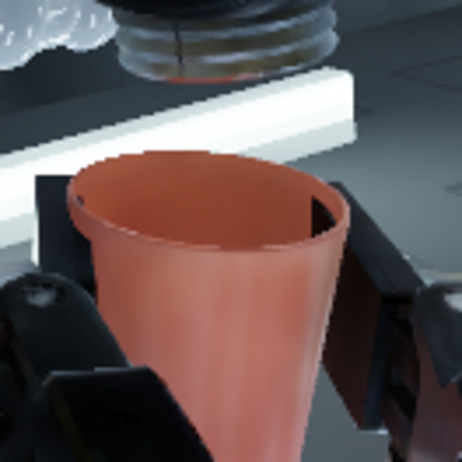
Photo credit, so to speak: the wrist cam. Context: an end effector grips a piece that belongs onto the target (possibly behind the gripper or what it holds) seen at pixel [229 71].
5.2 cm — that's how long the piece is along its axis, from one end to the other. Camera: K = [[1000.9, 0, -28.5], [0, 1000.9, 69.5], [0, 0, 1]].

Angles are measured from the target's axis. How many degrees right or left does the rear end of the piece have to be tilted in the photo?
8° right.

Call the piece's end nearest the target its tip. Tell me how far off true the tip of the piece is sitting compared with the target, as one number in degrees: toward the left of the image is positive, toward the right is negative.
-8°

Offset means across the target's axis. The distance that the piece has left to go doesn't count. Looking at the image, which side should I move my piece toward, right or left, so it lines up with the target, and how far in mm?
Right, 5 mm

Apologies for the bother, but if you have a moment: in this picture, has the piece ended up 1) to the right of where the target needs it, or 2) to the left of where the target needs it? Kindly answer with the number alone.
2
